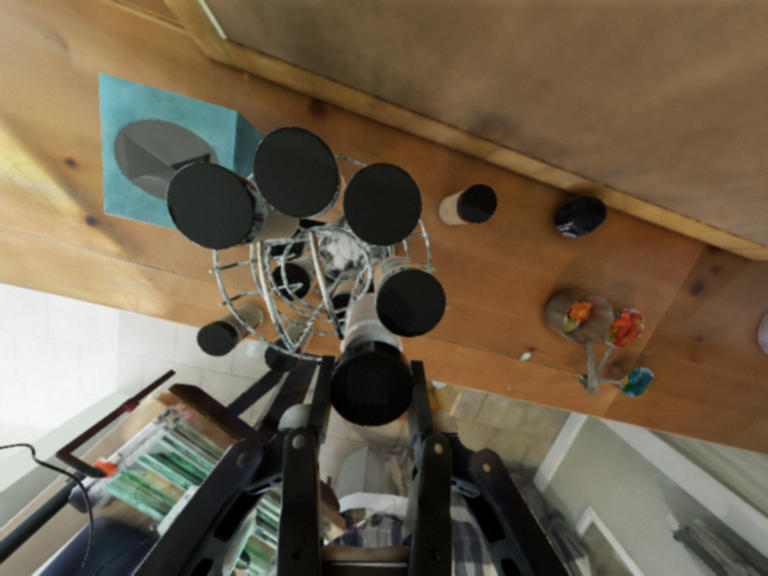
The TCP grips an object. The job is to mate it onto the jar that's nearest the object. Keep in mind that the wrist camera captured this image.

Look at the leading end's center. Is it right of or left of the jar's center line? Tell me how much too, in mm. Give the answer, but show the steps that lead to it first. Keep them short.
Leading end at (372, 376), jar at (371, 359)
Gap along the axis ≈ 20.9 mm
Pushed straight on, it lands at (371, 356)
Its miss has a component of 0.2 px left
Scale that way ≈ 1.55 px/mm
Offset = 0.2 / 1.55 = 0.1 mm
=> Left, 0.1 mm
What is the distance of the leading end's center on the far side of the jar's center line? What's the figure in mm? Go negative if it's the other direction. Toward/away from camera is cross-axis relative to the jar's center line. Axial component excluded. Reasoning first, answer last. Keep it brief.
Leading end at (372, 376), jar at (371, 359)
Gap along the axis ≈ 20.9 mm
Pushed straight on, it lands at (371, 356)
Its miss has a component of 2.5 px towards the camera
Scale that way ≈ 1.38 px/mm
Offset = 2.5 / 1.38 = 1.8 mm
=> -1.8
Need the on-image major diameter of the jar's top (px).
62 px
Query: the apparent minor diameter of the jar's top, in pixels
55 px
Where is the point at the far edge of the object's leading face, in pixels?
(372, 410)
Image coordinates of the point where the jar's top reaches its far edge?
(372, 386)
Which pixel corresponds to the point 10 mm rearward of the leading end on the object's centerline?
(372, 388)
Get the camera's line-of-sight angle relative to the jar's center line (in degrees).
31°
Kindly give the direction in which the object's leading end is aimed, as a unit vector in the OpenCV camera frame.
[-0.05, -0.22, 0.97]
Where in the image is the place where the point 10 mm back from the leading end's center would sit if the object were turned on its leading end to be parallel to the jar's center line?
(372, 388)
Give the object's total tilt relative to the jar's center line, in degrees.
1°
